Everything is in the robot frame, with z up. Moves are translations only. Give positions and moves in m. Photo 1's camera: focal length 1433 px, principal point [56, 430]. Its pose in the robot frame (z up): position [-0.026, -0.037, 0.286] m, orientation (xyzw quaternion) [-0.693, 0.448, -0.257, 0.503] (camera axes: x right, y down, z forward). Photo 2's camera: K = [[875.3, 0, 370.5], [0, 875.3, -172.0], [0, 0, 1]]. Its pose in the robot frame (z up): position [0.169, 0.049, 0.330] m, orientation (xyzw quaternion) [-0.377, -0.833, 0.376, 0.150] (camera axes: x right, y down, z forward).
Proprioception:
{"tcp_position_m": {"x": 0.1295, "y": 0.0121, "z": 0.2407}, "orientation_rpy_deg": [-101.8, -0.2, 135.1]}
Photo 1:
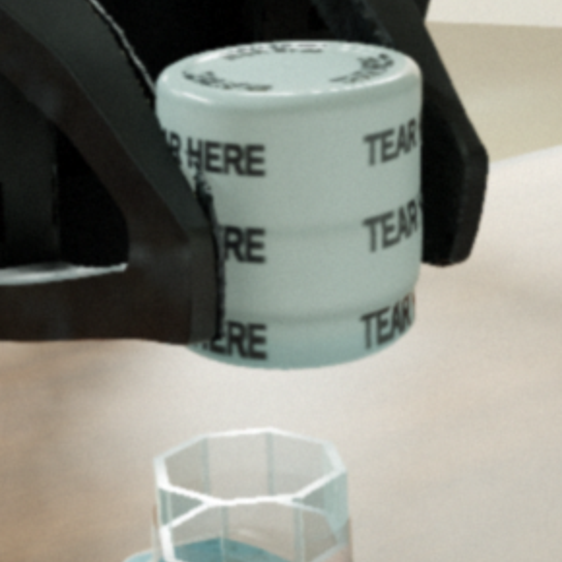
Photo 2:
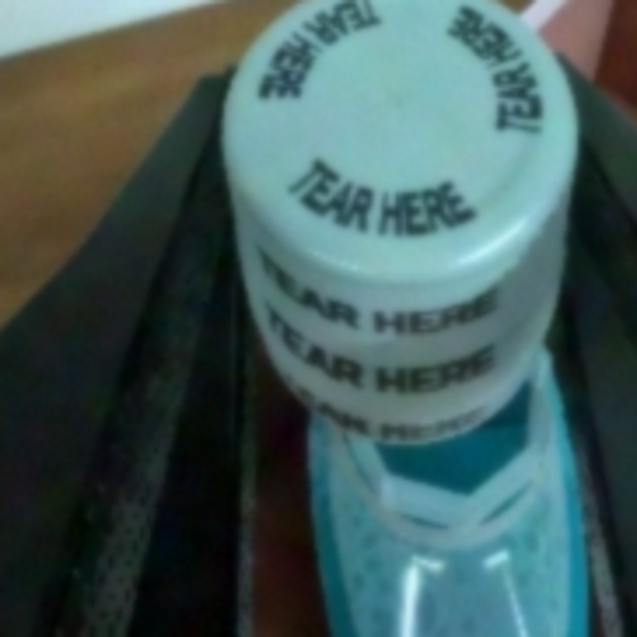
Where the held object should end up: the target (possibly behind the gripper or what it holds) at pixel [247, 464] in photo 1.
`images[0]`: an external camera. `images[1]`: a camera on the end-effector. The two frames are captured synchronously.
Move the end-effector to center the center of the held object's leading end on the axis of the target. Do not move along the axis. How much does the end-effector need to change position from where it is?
{"x": -0.0004, "y": 0.0063, "z": 0.0000}
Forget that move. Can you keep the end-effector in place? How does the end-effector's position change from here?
{"x": 0.0000, "y": 0.0000, "z": 0.0000}
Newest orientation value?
[-101.8, -0.2, 135.1]
